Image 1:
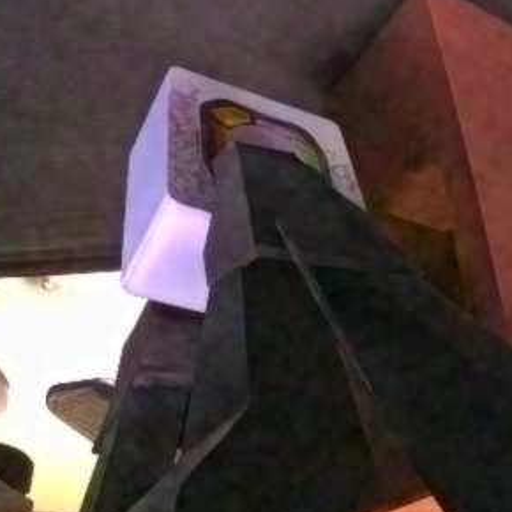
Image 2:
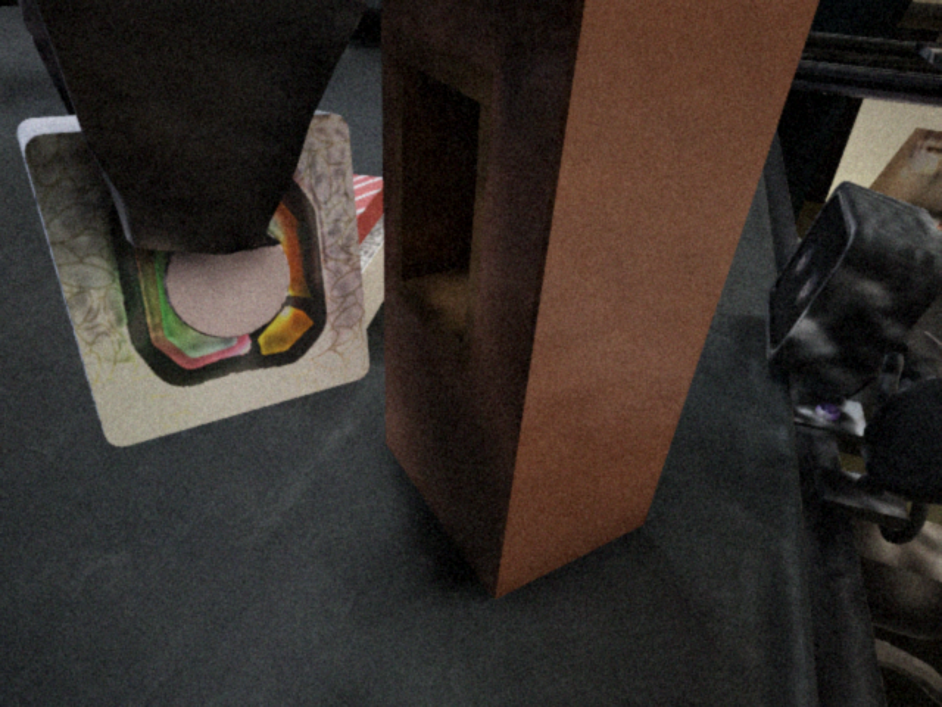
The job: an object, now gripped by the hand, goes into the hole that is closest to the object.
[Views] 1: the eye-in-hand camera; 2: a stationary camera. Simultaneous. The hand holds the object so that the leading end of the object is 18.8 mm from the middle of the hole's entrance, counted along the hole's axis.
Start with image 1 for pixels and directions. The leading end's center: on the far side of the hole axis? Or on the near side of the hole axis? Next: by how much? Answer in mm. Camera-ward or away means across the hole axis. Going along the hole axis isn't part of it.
far side, 2 mm
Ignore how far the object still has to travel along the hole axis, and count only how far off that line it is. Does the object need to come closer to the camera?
Yes.
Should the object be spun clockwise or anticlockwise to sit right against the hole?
clockwise
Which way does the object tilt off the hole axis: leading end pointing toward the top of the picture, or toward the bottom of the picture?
up
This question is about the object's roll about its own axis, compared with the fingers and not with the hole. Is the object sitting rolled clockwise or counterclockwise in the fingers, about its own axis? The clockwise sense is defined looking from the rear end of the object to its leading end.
counterclockwise
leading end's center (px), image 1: (329, 224)
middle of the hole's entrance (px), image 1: (412, 253)
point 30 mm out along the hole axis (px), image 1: (280, 210)
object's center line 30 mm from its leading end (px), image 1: (182, 181)
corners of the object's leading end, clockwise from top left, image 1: (338, 123), (382, 257), (319, 337), (290, 198)
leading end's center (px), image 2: (330, 239)
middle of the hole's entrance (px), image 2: (434, 208)
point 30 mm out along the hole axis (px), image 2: (256, 240)
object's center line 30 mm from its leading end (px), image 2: (120, 275)
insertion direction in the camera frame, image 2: [0.85, -0.26, 0.45]
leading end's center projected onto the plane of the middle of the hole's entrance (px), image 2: (436, 219)
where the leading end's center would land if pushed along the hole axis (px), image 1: (408, 249)
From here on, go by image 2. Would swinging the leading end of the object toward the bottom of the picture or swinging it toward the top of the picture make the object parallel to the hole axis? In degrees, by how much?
up, 1 degree
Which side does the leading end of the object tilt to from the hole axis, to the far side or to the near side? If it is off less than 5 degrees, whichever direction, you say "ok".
ok
